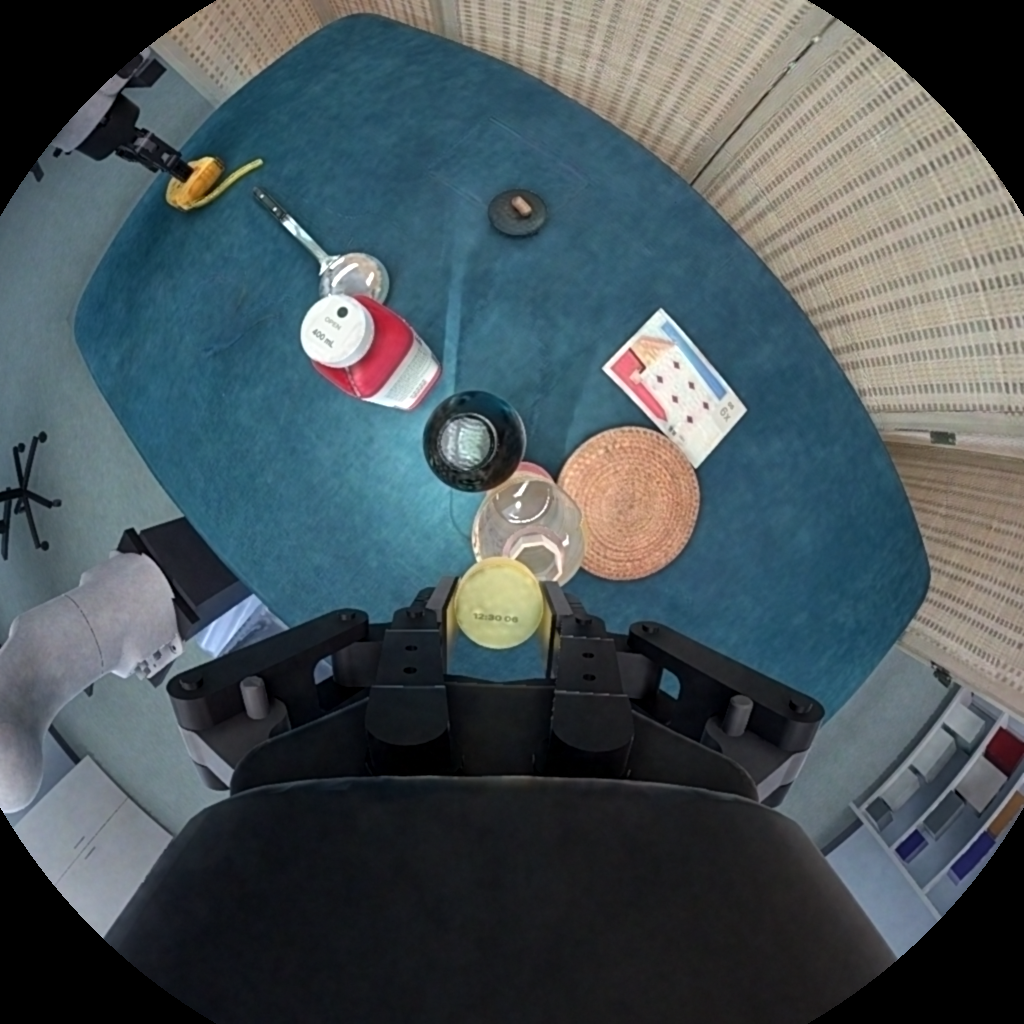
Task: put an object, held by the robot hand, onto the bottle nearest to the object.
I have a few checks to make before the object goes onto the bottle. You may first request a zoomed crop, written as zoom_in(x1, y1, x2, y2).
zoom_in(400, 460, 620, 680)
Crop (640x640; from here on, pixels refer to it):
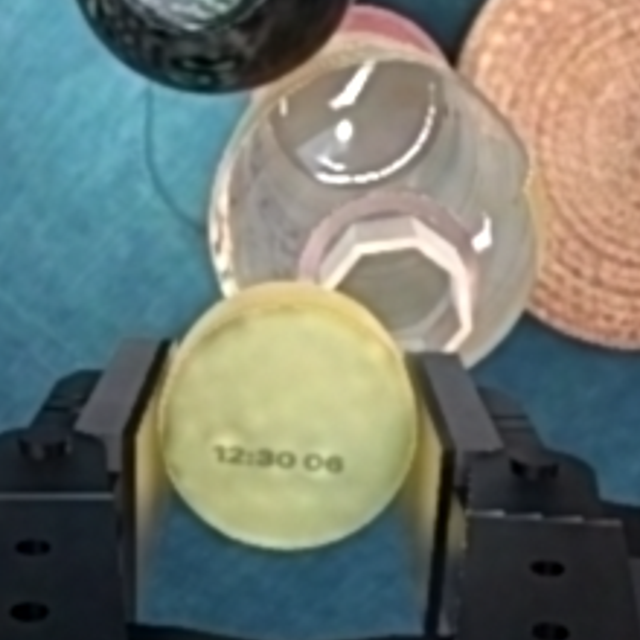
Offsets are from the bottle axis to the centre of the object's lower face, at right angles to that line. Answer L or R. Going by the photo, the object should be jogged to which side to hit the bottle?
R
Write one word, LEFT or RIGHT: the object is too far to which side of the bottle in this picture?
LEFT
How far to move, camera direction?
2.2 mm away from the camera.
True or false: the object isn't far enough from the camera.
True
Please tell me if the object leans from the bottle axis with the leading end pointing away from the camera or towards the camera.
Away
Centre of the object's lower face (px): (288, 395)
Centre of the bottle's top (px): (395, 311)
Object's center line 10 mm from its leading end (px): (288, 415)
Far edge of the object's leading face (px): (299, 505)
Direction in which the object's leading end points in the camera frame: [-0.03, -0.04, 1.00]
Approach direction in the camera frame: [-0.01, -0.19, 0.98]
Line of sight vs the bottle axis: 19°
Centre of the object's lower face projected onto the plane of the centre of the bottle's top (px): (292, 307)
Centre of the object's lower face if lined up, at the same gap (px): (414, 400)
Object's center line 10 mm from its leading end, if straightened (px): (286, 427)
